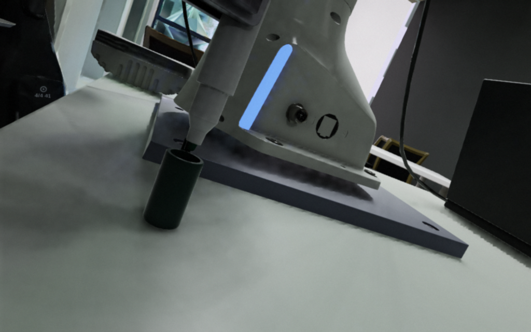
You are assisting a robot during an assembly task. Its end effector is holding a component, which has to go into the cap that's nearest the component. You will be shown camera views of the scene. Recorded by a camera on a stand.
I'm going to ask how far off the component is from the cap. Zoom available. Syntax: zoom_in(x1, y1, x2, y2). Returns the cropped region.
zoom_in(140, 80, 240, 180)
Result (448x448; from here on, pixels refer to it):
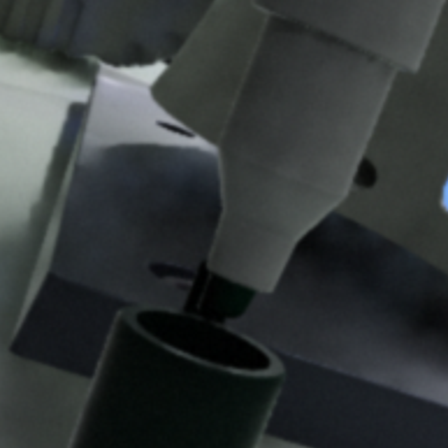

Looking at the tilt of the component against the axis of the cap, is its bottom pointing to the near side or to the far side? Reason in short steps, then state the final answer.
If it were straight, the component would be seen about 77° from end-on
It's seen about 81° from end-on
Its back end leans 81 - 77 = 4° to the far side, so its bottom points to the near side
Answer: Near side

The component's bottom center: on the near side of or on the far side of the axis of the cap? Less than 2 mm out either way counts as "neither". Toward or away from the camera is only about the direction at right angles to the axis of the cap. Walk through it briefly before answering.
Bottom at [224, 316], cap at [203, 340]
Gap along the axis ≈ 2.2 mm
Pushed straight in, it lands at [217, 335]
Its miss has a component of 9.7 px to the far side
Scale that way ≈ 2.44 px/mm
Offset = 9.7 / 2.44 = 4.0 mm
Answer: Far side

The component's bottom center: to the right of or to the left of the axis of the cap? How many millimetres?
1.1 mm right
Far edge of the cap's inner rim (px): [210, 325]
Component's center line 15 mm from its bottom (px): [278, 179]
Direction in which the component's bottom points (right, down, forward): [-0.39, 0.91, 0.12]
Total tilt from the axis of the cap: 4°
